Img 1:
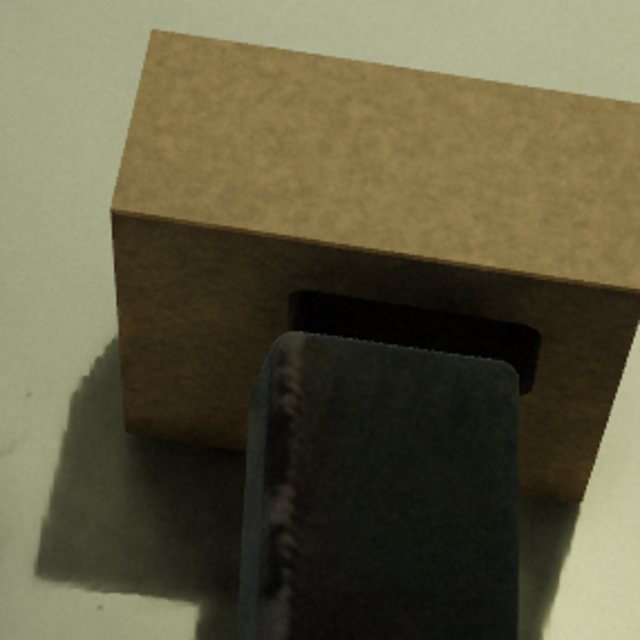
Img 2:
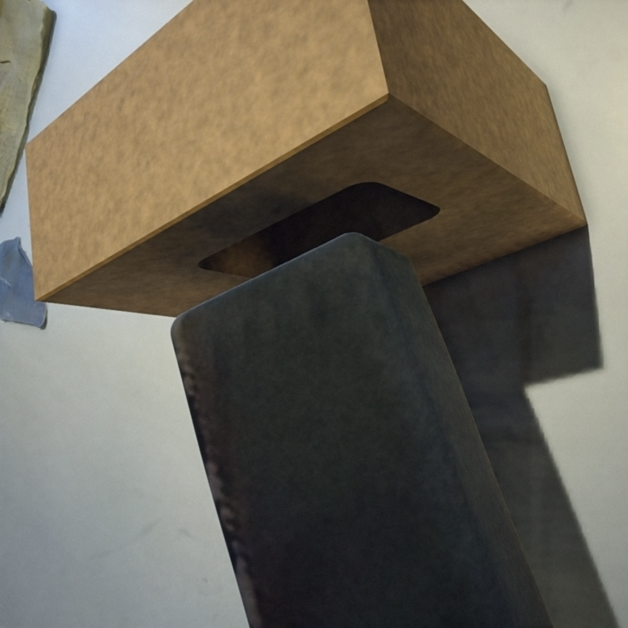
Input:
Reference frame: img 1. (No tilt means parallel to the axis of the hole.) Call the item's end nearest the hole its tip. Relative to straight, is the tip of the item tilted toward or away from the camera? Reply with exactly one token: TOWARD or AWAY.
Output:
TOWARD
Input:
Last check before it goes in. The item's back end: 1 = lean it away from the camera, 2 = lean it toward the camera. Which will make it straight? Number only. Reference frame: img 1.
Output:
2
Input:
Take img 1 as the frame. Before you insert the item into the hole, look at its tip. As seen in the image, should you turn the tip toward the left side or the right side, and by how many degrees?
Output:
The right side, 6.7 degrees
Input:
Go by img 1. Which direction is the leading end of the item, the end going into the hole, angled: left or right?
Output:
left
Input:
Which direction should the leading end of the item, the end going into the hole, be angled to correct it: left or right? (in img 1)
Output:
right
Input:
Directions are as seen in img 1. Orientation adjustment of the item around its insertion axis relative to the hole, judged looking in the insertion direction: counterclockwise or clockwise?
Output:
counterclockwise
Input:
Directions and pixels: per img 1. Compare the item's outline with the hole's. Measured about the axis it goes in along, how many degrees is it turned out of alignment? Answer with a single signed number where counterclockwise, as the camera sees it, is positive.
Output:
-10.9 degrees
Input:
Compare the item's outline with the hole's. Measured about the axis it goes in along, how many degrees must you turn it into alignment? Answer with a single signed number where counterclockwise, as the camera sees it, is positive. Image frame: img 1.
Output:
+10.9 degrees
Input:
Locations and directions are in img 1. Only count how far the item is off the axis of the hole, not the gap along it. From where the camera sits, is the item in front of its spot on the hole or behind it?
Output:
in front
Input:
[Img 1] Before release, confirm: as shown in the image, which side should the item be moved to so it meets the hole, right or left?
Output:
Right
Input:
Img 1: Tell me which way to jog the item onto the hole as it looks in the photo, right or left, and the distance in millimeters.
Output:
Right, 5.0 millimeters
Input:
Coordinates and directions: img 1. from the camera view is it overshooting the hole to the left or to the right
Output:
to the left
